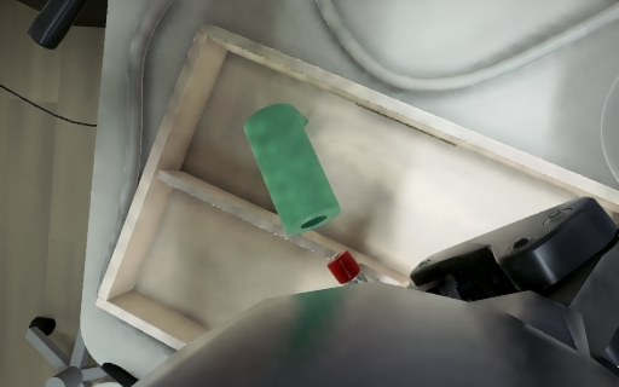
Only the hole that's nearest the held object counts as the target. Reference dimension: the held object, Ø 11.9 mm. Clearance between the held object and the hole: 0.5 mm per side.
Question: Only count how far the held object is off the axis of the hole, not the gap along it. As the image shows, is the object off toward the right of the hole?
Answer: Yes

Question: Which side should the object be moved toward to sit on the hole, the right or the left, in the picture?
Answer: left

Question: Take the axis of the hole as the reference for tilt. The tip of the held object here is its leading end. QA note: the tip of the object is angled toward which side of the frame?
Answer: Left

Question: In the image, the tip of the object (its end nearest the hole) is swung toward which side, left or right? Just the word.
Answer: left

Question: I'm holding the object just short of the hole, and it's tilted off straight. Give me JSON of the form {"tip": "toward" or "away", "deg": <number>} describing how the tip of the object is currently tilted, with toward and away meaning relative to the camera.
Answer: {"tip": "toward", "deg": 17}
